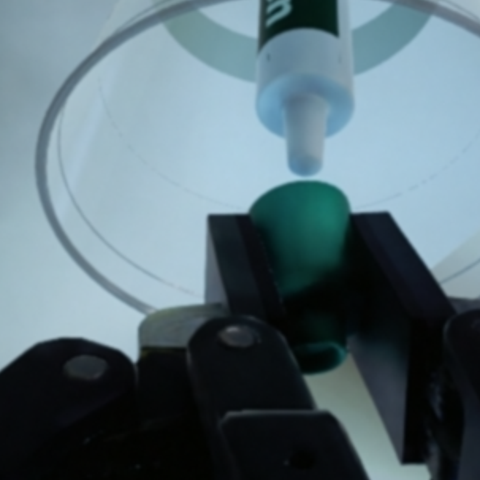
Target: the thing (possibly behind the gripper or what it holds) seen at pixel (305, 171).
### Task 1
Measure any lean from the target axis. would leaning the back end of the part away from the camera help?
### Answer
no
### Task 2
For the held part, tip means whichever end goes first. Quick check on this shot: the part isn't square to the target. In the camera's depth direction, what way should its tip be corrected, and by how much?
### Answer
Away from the camera, 4°
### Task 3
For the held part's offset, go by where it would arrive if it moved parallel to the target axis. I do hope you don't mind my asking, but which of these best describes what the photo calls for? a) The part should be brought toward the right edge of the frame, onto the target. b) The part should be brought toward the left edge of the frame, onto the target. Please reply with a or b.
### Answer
a
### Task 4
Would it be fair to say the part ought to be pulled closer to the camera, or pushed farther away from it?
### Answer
pulled
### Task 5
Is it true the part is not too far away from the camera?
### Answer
No
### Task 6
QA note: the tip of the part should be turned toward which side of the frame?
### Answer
Right
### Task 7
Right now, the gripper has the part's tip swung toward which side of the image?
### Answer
Left
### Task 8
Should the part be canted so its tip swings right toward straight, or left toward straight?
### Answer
Right
